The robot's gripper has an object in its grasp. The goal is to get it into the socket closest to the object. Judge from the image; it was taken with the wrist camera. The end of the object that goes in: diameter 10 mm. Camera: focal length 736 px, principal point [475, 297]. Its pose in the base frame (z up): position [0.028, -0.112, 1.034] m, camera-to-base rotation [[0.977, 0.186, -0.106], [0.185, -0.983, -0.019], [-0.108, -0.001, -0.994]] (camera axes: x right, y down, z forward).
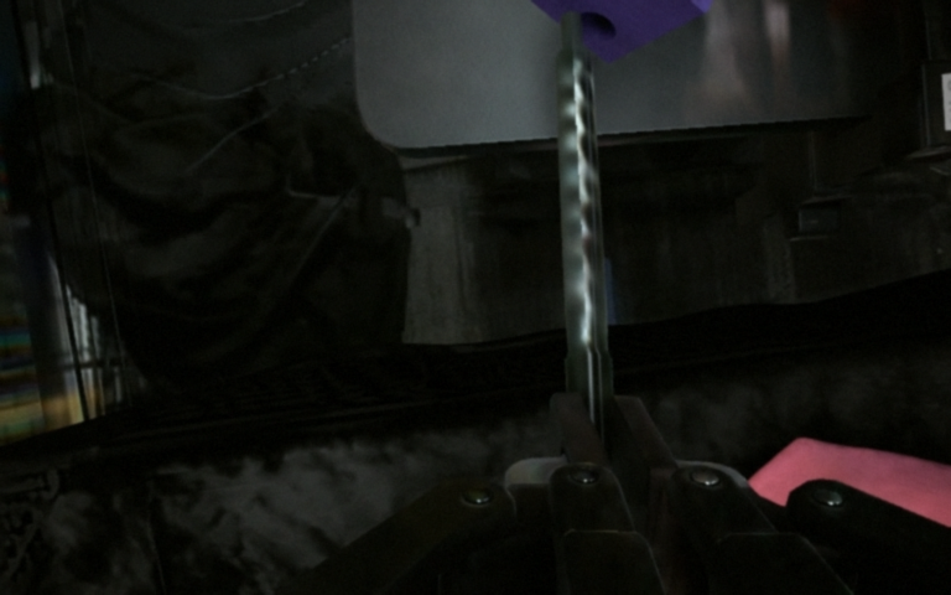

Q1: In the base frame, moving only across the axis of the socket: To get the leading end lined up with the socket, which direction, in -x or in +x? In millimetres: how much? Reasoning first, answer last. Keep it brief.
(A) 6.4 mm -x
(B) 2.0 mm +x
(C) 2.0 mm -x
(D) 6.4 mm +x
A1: Move right ≈ 7.3 mm, along [0.95, -0.29, -0.14]
Move away from the camera ≈ 2.5 mm, along [-0.20, -0.21, -0.96]
x: 7.3 × 0.95 + 2.5 × -0.2 = 6.4 mm
Answer: D

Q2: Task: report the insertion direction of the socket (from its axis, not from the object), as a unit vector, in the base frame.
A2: [0.25, 0.94, -0.25]

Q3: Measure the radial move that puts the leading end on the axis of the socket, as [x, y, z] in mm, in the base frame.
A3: [6.4, -2.6, -3.4]

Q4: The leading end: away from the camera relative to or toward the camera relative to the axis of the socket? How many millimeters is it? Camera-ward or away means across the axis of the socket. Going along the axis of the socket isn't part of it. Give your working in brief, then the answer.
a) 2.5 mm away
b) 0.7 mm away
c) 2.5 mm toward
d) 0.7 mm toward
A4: Leading end at [571, 18], socket at [596, 26]
Gap along the axis ≈ 3.0 mm
Pushed straight in, it lands at [575, 9]
Its miss has a component of 5.4 px toward the camera
Scale that way ≈ 2.18 px/mm
Offset = 5.4 / 2.18 = 2.5 mm
Answer: c

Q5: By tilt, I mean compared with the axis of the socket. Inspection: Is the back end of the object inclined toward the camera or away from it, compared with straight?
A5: The back end is inclined 8° toward the camera.

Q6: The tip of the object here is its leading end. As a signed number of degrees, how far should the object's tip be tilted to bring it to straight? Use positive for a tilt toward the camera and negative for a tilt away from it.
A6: +8°

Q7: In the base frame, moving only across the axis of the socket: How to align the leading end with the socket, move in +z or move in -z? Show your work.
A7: Move right ≈ 7.3 mm, along [0.95, -0.29, -0.14]
Move away from the camera ≈ 2.5 mm, along [-0.20, -0.21, -0.96]
z: 7.3 × -0.14 + 2.5 × -0.96 = -3.4 mm
Answer: -z

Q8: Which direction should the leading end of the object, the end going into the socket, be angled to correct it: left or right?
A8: right

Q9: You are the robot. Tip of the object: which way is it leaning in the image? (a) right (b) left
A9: b

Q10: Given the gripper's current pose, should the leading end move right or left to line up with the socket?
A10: right

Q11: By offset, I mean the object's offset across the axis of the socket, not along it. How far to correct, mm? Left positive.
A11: -7.3 mm

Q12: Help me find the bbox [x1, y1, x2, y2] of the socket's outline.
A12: [577, 11, 616, 41]

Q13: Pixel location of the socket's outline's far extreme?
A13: [590, 37]

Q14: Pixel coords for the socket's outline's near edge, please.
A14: [602, 15]

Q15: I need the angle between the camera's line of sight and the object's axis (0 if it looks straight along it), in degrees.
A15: 53°

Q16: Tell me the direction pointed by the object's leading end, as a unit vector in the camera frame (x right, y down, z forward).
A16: [0.00, -0.96, 0.29]
